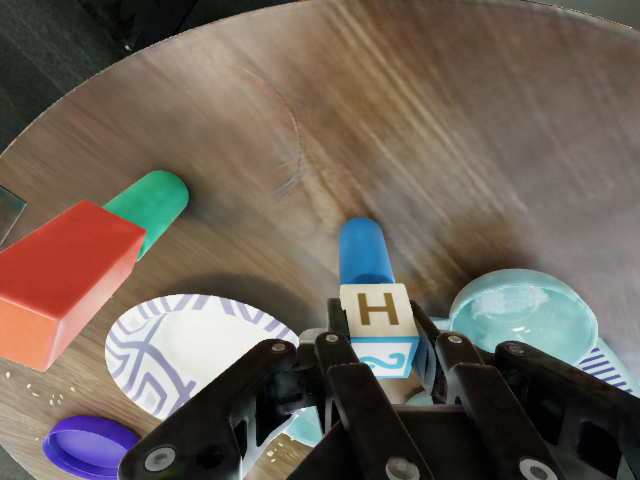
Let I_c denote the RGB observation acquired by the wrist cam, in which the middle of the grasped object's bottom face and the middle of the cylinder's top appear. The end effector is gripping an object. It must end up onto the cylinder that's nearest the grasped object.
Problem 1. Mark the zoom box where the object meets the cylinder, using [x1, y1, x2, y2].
[300, 220, 440, 360]
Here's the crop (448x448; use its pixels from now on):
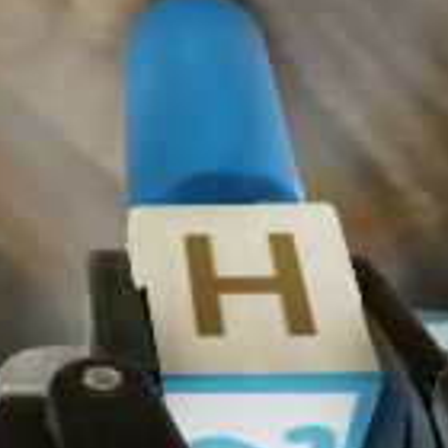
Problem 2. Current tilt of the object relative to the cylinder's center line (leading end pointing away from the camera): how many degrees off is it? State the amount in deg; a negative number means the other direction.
-8
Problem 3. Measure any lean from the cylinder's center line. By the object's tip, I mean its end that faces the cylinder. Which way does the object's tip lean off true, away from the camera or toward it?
Toward
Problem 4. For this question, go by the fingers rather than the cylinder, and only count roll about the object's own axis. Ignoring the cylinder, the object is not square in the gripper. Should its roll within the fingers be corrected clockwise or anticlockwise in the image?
Clockwise
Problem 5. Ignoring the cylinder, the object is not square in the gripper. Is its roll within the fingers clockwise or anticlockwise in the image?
Anticlockwise
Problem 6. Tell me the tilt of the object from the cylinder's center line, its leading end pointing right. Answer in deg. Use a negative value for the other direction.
-1
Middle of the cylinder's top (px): (218, 243)
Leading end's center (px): (221, 268)
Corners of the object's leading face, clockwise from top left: (125, 202), (334, 199), (307, 328), (120, 331)
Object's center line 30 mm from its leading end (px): (251, 442)
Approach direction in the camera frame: [0.03, -0.51, 0.86]
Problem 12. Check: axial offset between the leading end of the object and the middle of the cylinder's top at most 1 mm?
No
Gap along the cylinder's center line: 6 mm
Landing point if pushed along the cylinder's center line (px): (218, 242)
